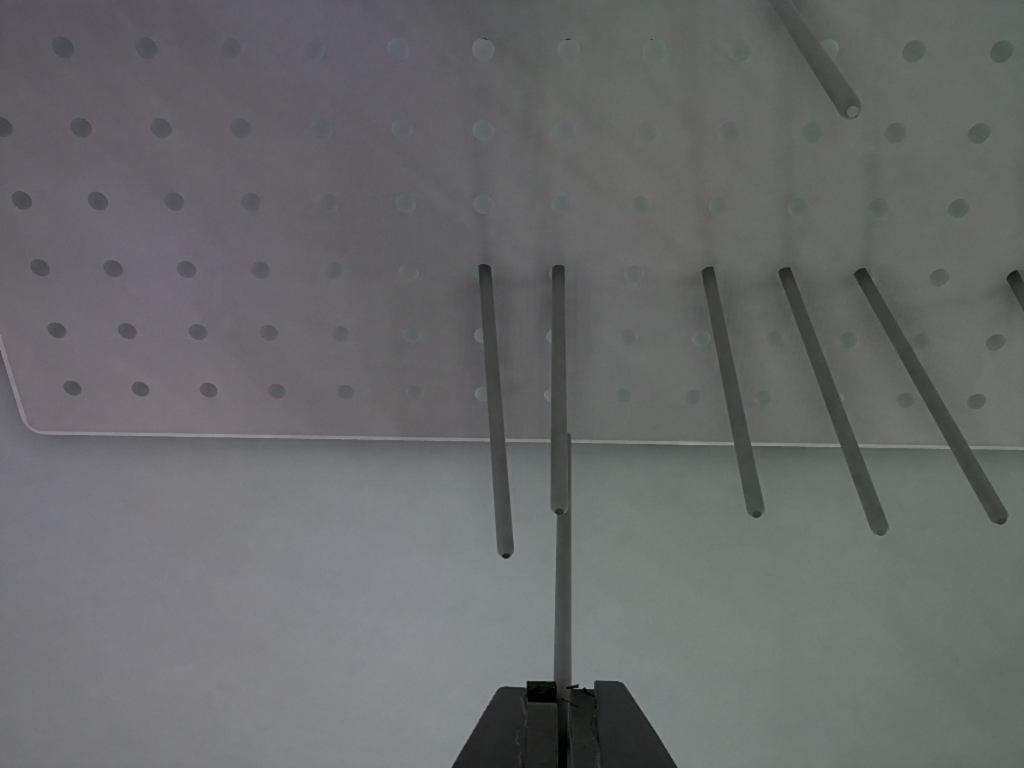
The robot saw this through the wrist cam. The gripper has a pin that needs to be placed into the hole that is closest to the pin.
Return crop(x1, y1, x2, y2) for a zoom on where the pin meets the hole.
crop(380, 300, 750, 670)
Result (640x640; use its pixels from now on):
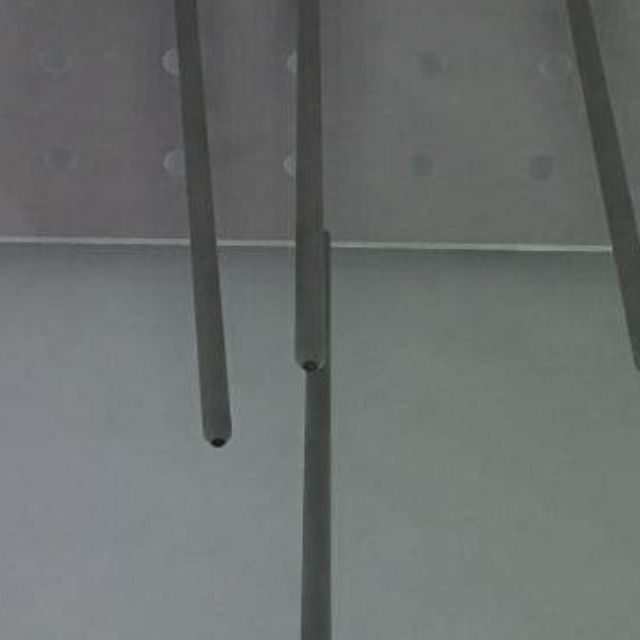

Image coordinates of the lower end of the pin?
(319, 233)

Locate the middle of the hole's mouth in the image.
(299, 164)

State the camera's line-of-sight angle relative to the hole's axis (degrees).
35

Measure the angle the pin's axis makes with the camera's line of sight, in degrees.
31

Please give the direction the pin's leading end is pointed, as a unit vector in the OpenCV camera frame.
[0.05, -0.47, 0.88]

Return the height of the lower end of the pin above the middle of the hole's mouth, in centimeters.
1.3

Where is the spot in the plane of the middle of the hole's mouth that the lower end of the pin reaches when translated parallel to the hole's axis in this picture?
(318, 140)

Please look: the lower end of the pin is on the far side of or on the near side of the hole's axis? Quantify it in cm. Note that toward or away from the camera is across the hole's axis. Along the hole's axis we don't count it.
0.2 cm to the near side

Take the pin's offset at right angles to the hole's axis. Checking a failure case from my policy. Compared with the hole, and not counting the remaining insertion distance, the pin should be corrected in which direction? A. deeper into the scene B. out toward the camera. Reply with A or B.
A

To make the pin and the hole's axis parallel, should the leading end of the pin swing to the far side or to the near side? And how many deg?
6° to the near side

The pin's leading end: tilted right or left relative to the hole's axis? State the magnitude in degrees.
1° right
